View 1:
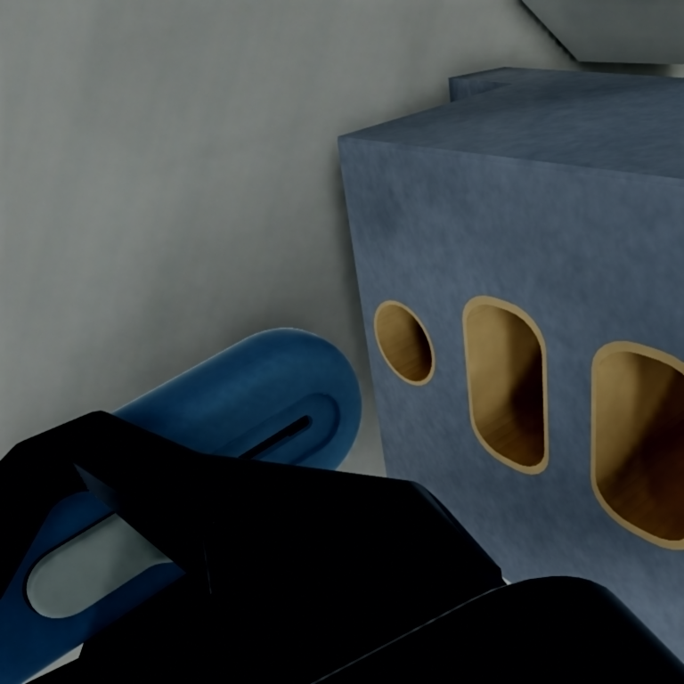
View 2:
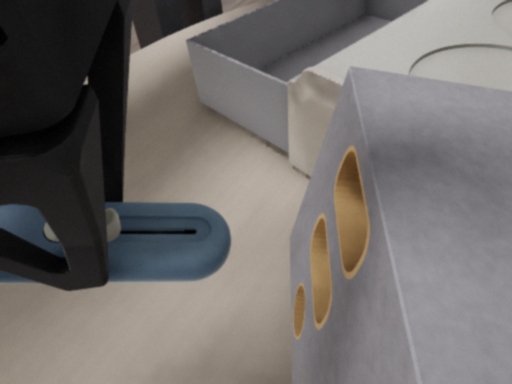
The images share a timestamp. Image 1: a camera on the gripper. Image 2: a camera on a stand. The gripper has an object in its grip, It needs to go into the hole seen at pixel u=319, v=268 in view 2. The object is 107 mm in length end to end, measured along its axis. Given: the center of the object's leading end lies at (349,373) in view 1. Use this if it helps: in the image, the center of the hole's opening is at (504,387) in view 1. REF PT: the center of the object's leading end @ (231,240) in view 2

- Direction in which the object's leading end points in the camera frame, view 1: [0.79, -0.46, 0.40]
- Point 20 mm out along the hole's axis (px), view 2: (261,261)
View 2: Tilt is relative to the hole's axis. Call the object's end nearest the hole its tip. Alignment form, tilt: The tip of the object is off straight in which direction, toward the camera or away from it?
The tip is off straight by 2° away from the camera.
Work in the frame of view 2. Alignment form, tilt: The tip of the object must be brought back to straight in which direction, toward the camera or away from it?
The tip must be brought back 2° toward the camera.
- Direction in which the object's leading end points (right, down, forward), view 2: [0.99, 0.02, 0.13]
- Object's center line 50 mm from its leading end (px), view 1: (100,524)
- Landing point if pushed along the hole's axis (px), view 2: (310,250)
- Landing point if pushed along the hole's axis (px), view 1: (465,314)
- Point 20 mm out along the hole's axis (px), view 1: (432,430)
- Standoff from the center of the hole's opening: 30.3 mm
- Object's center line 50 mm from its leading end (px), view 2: (90,240)
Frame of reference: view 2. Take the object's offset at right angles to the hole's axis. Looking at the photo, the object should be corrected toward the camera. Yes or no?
Yes
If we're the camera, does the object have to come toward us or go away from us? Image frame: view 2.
toward us
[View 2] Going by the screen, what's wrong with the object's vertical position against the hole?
It's high
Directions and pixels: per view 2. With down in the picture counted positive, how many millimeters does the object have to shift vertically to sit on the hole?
5.9 mm
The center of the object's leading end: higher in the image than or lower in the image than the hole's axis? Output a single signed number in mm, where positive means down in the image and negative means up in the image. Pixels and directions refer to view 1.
-16.8
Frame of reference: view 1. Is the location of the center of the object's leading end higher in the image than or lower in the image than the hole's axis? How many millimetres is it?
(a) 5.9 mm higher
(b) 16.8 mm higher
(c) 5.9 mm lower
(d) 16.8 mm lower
b
